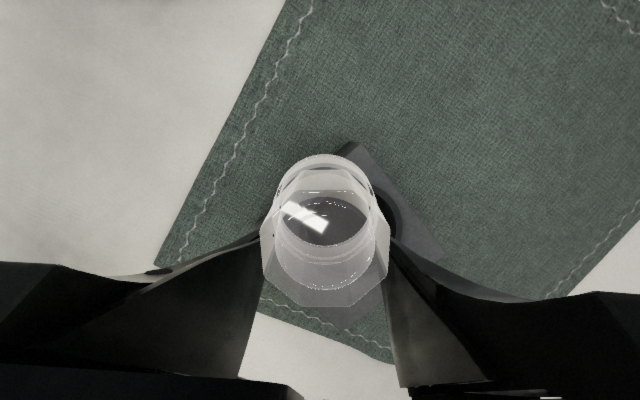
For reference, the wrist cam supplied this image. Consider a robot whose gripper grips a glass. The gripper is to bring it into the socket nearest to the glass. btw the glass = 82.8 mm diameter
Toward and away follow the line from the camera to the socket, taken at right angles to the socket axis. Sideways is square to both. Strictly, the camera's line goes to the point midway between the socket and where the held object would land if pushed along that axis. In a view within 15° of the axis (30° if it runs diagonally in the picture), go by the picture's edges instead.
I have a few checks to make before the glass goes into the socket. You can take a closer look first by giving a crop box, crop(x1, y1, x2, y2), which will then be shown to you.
crop(210, 100, 470, 360)
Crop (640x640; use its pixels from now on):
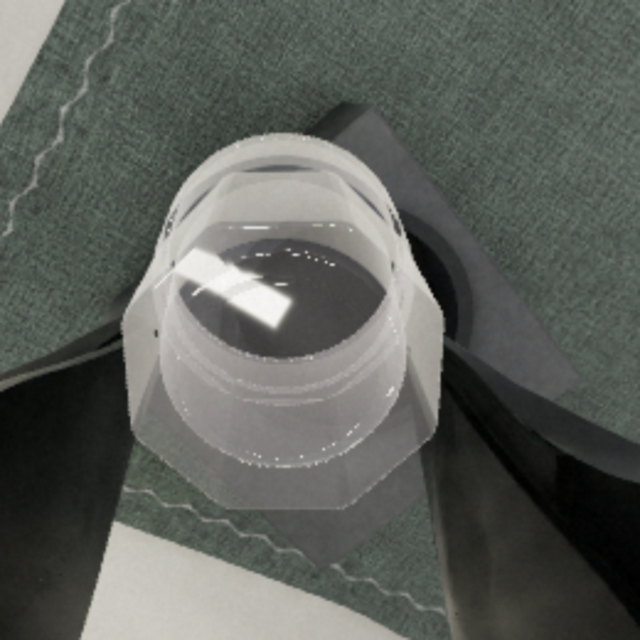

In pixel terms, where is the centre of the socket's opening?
[348, 327]

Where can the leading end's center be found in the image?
[282, 254]

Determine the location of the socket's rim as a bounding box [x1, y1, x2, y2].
[236, 218, 458, 426]

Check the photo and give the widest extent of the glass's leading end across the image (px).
238 px

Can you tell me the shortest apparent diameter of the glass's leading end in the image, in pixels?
228 px

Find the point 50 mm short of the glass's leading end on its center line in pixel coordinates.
[282, 305]

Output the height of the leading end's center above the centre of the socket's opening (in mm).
4.9 mm

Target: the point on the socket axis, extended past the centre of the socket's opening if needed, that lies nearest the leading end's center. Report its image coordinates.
[351, 333]

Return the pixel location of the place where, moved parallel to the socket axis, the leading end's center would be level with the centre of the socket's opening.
[281, 250]

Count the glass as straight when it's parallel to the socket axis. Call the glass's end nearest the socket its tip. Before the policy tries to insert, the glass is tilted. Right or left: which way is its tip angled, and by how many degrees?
Right, 5 degrees

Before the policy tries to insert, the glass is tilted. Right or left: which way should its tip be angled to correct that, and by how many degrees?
Left, 5 degrees

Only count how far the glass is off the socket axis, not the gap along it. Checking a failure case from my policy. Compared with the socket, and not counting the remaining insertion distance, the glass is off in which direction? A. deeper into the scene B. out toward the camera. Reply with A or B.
B

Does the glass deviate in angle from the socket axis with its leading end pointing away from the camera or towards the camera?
away
